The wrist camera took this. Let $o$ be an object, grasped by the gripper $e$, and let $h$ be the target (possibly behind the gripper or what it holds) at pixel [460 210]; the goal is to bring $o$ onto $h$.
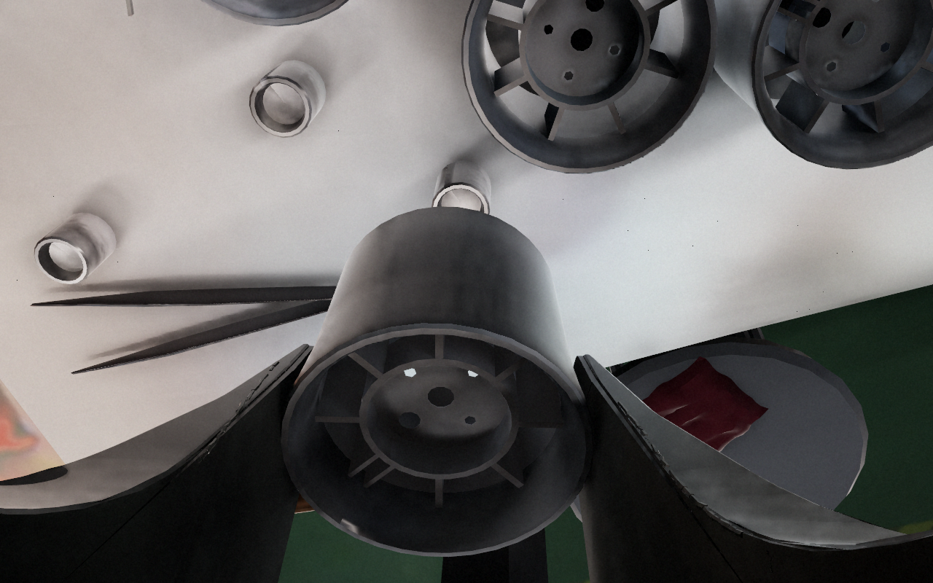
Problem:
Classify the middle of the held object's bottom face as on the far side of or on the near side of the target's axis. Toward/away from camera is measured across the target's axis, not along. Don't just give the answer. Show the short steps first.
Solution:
Leading end at (447, 304), target at (460, 210)
Gap along the axis ≈ 51.0 mm
Pushed straight on, it lands at (458, 215)
Its miss has a component of 5.7 px to the far side
Scale that way ≈ 3.02 px/mm
Offset = 5.7 / 3.02 = 1.9 mm
So: far side
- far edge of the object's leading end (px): (436, 388)
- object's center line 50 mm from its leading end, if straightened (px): (428, 452)
